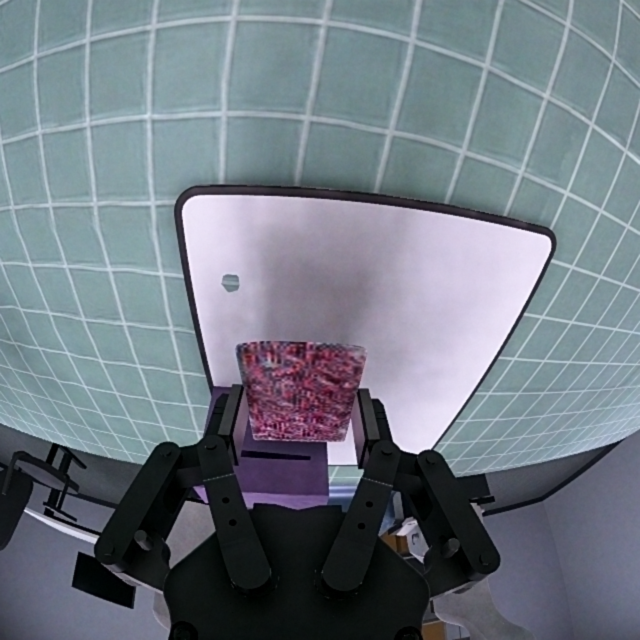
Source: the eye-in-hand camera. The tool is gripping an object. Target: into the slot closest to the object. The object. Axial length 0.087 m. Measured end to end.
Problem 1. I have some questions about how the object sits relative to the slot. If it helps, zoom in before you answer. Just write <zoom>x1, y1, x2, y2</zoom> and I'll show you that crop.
<zoom>170, 280, 440, 550</zoom>
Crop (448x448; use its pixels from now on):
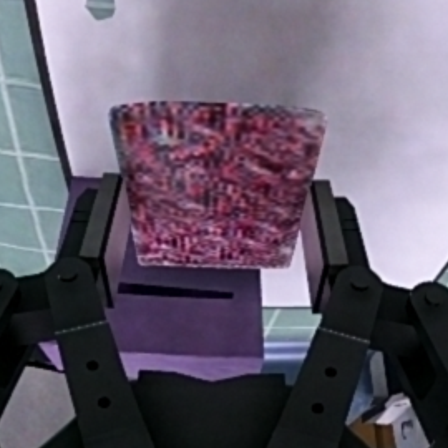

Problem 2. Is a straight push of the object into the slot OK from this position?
Not yet. Shift the object 22.3 mm to the left. Then guide it straight in.
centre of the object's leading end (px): (214,266)
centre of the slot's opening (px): (158,290)
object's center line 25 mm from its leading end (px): (214,233)
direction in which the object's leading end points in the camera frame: [-0.06, 0.76, 0.65]
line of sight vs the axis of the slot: 25°
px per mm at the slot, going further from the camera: 2.2
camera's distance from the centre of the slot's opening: 22.4 cm
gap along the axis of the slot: 19.2 mm
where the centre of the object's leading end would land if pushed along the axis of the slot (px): (213,288)
